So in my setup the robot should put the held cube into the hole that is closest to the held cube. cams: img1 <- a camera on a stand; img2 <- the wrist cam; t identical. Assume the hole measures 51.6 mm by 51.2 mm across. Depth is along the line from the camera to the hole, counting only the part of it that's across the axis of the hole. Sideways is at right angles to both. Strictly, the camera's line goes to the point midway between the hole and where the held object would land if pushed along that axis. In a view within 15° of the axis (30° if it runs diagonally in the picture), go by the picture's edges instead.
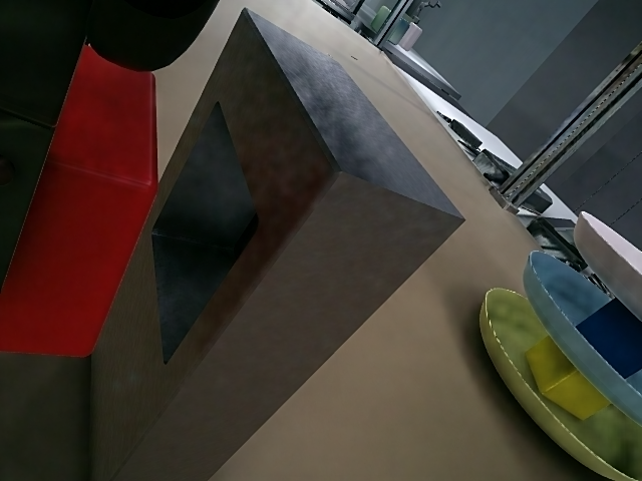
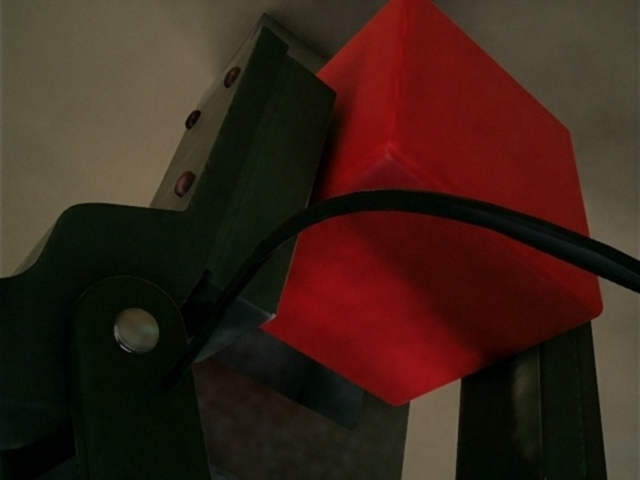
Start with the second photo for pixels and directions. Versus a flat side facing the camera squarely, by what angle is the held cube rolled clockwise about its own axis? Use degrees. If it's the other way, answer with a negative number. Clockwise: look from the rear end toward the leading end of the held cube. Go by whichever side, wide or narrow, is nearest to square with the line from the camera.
-31.1
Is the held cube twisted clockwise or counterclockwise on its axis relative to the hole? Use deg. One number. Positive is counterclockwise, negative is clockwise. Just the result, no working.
1.6
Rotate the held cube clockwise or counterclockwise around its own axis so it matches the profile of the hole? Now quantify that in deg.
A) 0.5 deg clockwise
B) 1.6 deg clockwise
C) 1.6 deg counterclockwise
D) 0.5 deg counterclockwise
B
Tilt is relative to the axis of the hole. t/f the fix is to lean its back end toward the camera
true
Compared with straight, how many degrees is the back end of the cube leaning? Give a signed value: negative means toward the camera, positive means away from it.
+4.2°
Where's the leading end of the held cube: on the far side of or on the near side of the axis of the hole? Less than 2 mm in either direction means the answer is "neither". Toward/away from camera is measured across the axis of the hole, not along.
Near side
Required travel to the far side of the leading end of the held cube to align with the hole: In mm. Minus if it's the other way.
3
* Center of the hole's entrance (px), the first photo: (192,228)
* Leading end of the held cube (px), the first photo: (126,209)
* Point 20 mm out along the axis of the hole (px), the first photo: (110,210)
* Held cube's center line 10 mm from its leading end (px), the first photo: (78,197)
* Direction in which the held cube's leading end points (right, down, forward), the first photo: [0.82, 0.21, 0.53]
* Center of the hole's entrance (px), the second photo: (289,292)
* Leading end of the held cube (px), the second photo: (321,264)
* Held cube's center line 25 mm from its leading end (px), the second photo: (401,207)
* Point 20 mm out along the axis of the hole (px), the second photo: (337,254)
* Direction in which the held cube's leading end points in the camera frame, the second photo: [-0.62, 0.47, 0.62]
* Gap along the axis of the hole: 18 mm
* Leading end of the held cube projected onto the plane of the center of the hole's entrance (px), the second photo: (280,297)
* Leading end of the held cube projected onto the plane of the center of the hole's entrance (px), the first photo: (197,225)
